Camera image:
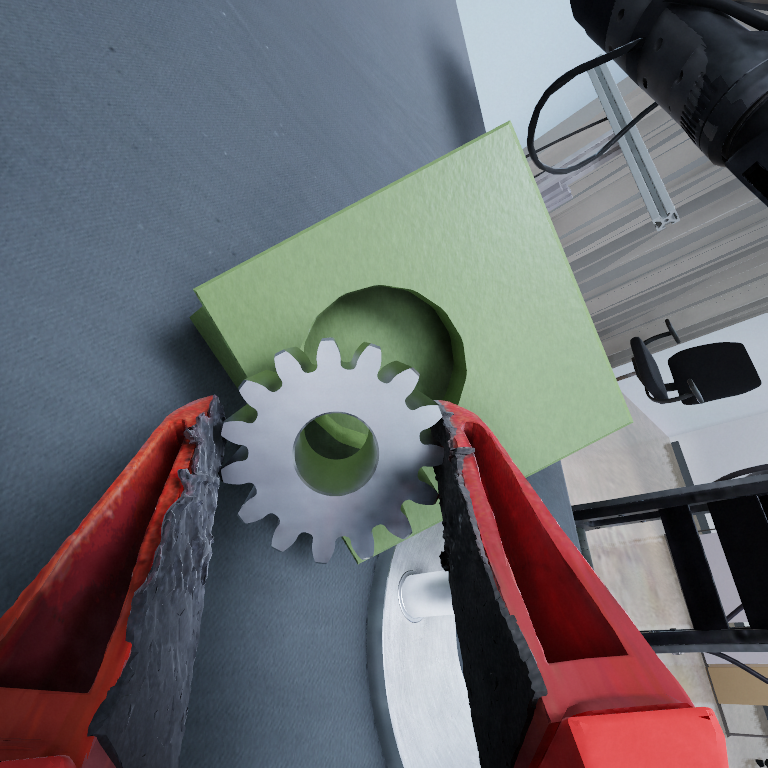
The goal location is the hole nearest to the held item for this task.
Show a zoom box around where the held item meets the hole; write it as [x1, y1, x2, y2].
[80, 170, 540, 630]
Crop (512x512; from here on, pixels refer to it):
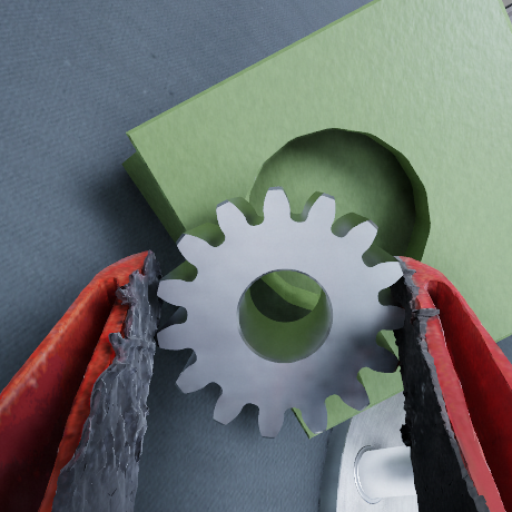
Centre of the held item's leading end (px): [285, 286]
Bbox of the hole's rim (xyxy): [243, 127, 430, 313]
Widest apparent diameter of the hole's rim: 188 px
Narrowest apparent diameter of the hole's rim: 184 px
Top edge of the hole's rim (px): [337, 127]
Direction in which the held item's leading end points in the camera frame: [-0.09, -0.10, 0.99]
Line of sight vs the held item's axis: 11°

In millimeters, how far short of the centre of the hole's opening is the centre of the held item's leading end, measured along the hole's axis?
Unclear when looking along the axis: about 5 to 19 mm. A side view would help.
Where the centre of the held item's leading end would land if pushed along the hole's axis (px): [286, 272]
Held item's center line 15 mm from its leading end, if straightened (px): [284, 310]
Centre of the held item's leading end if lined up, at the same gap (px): [342, 233]

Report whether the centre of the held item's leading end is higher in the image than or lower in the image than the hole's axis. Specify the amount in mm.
11 mm lower

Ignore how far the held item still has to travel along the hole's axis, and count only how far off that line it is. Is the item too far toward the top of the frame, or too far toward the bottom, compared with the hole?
Too far toward the bottom

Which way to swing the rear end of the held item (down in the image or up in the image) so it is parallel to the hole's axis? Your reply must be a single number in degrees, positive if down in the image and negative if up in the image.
6

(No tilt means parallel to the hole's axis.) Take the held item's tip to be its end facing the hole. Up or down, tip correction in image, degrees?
Up 6°
